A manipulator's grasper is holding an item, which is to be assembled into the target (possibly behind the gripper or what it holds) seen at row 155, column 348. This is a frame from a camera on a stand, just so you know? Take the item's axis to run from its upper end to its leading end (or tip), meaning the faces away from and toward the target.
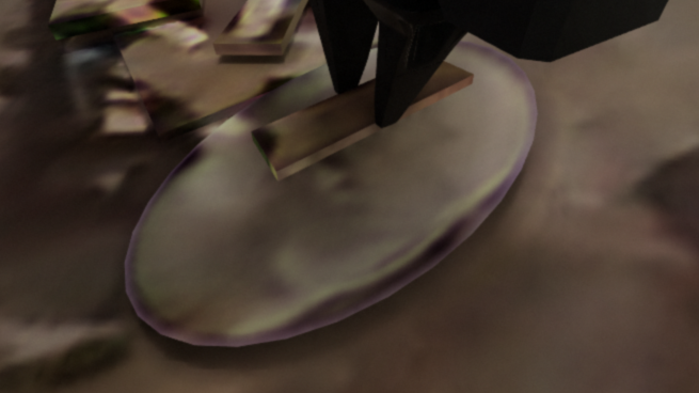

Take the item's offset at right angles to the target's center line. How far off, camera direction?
7 mm too far from the camera.

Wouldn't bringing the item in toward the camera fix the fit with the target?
Yes

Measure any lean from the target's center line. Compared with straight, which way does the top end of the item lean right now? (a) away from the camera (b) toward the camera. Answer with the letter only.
a

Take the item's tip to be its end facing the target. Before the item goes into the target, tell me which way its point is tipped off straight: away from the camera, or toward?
Toward

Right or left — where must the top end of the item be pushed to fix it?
It must be pushed to the left.

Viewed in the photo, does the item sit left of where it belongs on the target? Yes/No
No

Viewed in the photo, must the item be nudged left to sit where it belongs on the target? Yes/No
Yes

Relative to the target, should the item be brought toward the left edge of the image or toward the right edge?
It should be brought toward the left edge.
